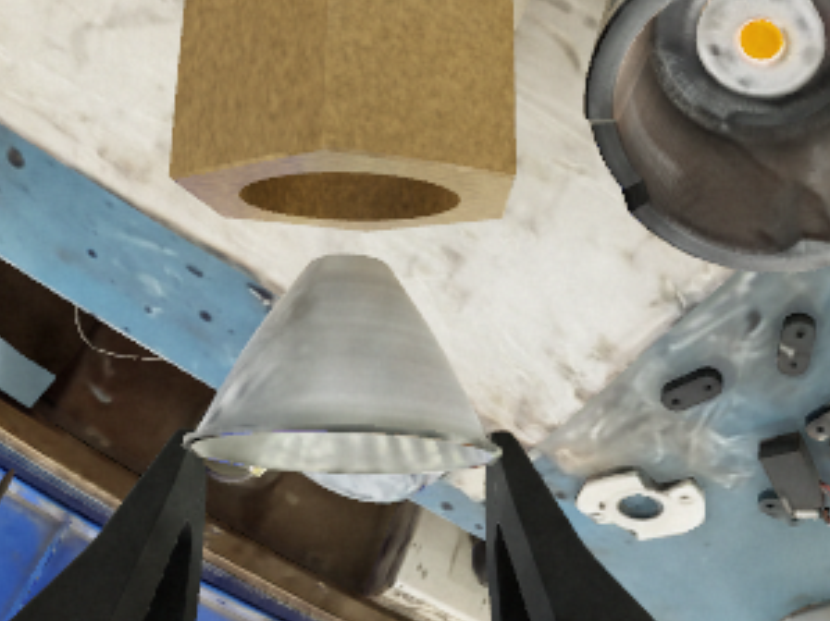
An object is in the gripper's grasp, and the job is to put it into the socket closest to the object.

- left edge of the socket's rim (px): (239, 197)
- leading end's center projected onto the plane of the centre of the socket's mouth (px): (351, 197)
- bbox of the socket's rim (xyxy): [239, 172, 460, 220]
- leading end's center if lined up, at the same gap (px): (347, 269)

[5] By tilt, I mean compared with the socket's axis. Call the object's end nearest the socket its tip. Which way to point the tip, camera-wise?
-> Toward the camera.

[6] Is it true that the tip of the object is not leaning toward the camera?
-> Yes
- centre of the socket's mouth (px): (349, 199)
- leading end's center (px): (348, 268)
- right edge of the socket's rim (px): (459, 203)

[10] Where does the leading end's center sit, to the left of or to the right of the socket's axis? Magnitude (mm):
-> 0 mm
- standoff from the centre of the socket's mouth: 12 mm
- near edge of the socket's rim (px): (350, 172)
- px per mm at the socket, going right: 6.0
